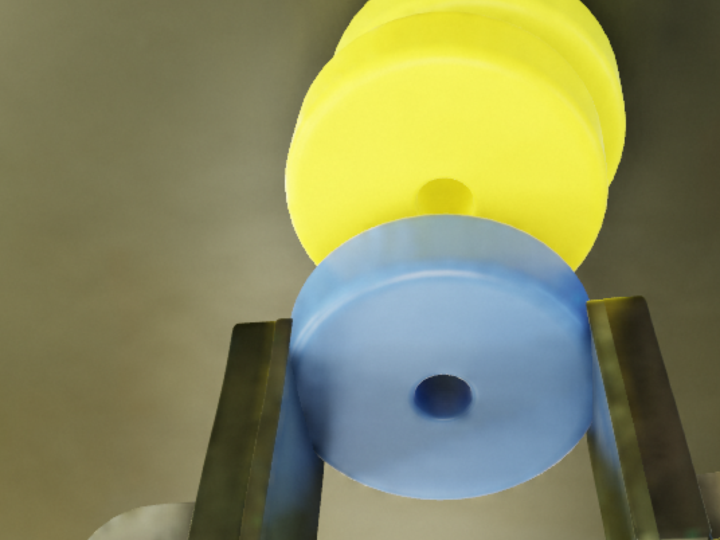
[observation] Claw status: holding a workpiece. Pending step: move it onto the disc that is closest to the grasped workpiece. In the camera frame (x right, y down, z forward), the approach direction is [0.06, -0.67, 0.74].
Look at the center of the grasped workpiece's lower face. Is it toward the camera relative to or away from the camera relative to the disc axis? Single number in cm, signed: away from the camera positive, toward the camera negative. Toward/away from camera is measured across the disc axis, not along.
+1.67
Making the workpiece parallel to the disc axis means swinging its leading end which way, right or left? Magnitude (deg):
right, 3°
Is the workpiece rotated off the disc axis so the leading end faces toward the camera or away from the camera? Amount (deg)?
away, 1°
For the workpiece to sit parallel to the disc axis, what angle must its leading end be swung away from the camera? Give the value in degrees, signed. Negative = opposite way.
-1
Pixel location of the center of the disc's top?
(444, 204)
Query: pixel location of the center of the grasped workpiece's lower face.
(441, 336)
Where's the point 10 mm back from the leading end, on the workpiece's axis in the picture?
(443, 392)
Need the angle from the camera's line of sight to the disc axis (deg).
33°
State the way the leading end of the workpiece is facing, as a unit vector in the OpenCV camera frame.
[0.00, -0.67, 0.75]
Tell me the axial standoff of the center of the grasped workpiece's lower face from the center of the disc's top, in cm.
0.30 cm
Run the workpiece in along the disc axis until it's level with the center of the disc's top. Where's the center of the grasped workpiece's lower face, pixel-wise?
(442, 320)
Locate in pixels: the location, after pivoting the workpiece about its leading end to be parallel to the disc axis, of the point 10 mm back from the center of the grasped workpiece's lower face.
(438, 393)
